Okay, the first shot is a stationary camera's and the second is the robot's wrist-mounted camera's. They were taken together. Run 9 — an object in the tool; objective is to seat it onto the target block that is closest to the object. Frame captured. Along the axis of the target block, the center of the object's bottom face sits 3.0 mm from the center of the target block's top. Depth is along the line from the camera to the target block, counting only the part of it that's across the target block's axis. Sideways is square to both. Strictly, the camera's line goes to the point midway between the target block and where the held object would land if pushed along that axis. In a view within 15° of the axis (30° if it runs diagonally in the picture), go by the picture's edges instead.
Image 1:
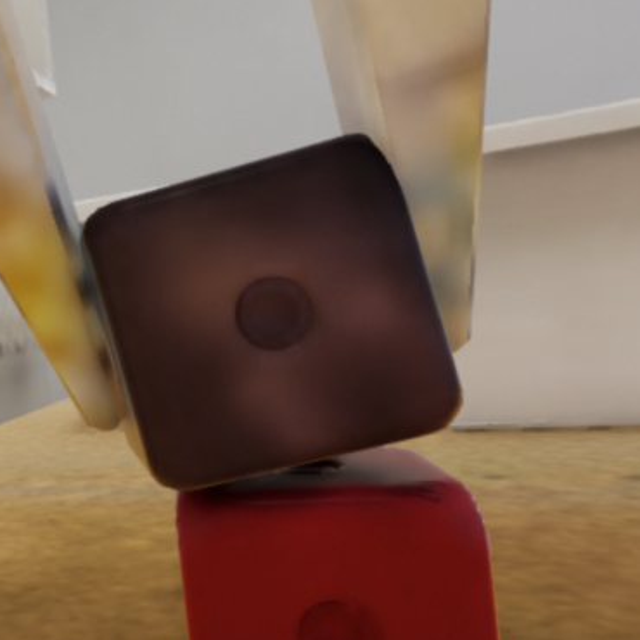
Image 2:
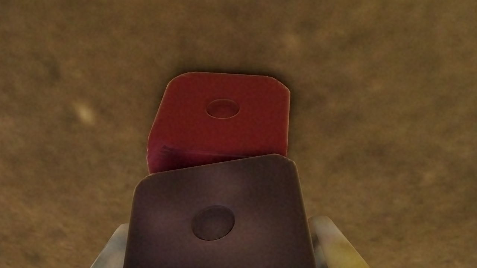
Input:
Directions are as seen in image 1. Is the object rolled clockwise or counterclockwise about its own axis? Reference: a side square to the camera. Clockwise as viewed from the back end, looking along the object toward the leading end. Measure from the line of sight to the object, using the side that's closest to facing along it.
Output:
Counterclockwise
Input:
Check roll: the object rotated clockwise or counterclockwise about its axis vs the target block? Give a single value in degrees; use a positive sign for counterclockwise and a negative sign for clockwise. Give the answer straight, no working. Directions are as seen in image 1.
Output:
10
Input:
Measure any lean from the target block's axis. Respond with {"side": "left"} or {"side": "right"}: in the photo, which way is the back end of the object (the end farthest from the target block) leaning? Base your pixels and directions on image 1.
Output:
{"side": "left"}
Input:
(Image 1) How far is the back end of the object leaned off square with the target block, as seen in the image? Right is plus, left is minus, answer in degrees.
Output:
-9°
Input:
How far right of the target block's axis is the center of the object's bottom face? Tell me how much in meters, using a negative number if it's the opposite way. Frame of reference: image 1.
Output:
-0.0032
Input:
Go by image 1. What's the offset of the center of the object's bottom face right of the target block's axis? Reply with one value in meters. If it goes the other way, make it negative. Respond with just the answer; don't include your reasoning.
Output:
-0.0032
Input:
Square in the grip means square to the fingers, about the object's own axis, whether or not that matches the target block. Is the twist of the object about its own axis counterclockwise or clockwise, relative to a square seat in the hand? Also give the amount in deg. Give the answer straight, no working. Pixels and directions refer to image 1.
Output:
Counterclockwise, 10 degrees
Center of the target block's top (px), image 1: (303, 466)
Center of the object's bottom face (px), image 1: (275, 445)
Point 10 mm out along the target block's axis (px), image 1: (295, 391)
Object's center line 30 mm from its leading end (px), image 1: (213, 230)
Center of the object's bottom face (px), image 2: (226, 210)
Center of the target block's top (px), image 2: (215, 201)
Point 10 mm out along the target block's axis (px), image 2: (209, 233)
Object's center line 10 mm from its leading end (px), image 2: (228, 244)
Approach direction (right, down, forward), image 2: [0.11, -0.65, 0.76]
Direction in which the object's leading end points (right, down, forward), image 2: [-0.05, -0.65, 0.76]
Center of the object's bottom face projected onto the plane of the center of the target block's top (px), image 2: (228, 201)
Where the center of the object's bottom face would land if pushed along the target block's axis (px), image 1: (278, 468)
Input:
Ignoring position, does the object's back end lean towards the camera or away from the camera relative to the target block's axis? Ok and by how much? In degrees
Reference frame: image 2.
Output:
Towards, 1 degree
